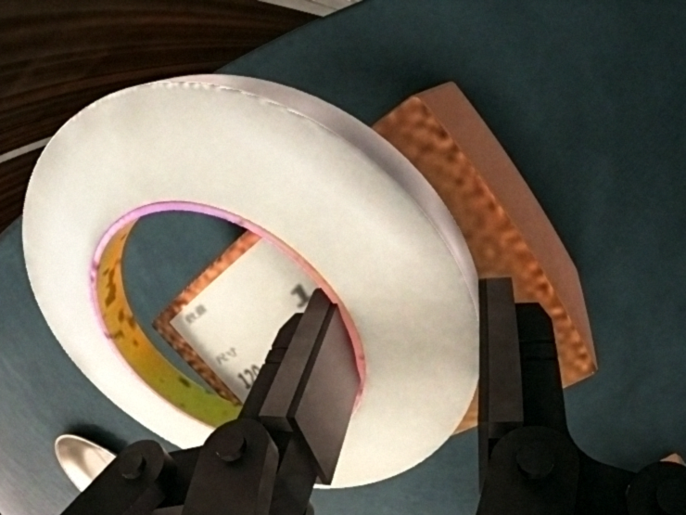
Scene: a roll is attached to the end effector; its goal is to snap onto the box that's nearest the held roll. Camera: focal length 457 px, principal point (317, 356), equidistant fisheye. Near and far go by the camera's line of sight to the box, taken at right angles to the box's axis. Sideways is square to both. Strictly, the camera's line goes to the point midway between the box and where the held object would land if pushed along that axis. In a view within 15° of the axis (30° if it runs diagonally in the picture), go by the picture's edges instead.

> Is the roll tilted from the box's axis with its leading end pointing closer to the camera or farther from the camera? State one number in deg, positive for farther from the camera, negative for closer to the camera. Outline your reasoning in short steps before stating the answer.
Leading end at (239, 321)
10 mm back along its center line: (224, 347)
If it were straight, that would be at (221, 342)
The difference has a component of 2.1 px farther from the camera
At about 2.77 px/mm, that's 2.1 / 2.77 = 0.8 mm
Its rear end leans asin(0.8 / 10) = 5° that way, so its leading end points closer to the camera
Answer: -5

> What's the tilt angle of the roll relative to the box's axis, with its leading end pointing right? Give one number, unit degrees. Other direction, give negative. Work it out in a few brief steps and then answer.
Leading end at (239, 321)
10 mm back along its center line: (224, 347)
If it were straight, that would be at (221, 342)
The difference has a component of 5.0 px right
At about 3.99 px/mm, that's 5.0 / 3.99 = 1.3 mm
Its rear end leans asin(1.3 / 10) = 7° that way, so its leading end points left
Answer: -7

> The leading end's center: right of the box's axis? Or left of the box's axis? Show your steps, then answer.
Leading end at (239, 321), box at (347, 347)
Gap along the axis ≈ 11.8 mm
Pushed straight on, it lands at (258, 299)
Its miss has a component of 100.1 px left
Scale that way ≈ 3.58 px/mm
Offset = 100.1 / 3.58 = 28.0 mm
Answer: left

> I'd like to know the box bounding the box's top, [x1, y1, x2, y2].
[148, 83, 604, 487]

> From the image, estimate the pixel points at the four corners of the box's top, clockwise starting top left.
(148, 325), (408, 83), (604, 377), (312, 487)

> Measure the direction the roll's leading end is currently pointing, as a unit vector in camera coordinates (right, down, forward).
[0.26, -0.69, 0.68]

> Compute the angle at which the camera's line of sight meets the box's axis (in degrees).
39°
